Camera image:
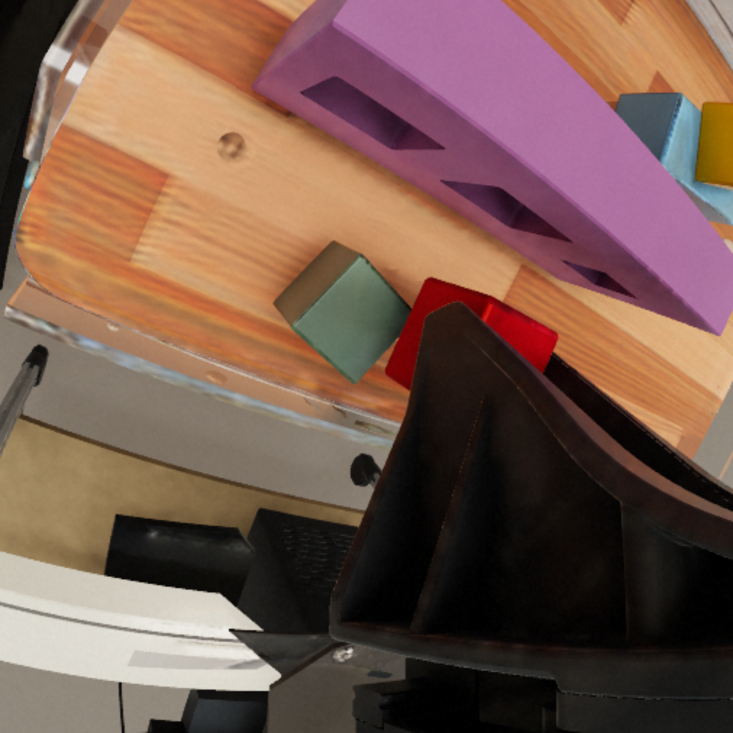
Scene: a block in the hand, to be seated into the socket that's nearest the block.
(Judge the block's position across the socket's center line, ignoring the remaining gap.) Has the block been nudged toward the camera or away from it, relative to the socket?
Toward it

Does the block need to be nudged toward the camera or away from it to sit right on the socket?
Away from it

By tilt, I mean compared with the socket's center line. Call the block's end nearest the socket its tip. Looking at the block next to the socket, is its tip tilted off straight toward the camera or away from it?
Its tip is tilted off away from the camera.

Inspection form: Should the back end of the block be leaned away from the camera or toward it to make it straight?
The back end should be leaned 3° away from the camera.

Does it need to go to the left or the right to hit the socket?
left

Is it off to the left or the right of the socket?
right

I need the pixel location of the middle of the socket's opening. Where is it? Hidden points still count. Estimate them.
(505, 210)

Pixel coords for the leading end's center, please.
(493, 303)

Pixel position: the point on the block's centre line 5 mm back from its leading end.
(486, 320)

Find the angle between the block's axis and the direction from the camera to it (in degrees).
85 degrees

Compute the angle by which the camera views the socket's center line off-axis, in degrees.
78 degrees

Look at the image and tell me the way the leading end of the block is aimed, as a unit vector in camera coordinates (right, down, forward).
[0.41, -0.91, 0.02]

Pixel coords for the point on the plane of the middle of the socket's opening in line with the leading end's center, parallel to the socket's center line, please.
(535, 220)

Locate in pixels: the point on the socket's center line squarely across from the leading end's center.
(464, 289)
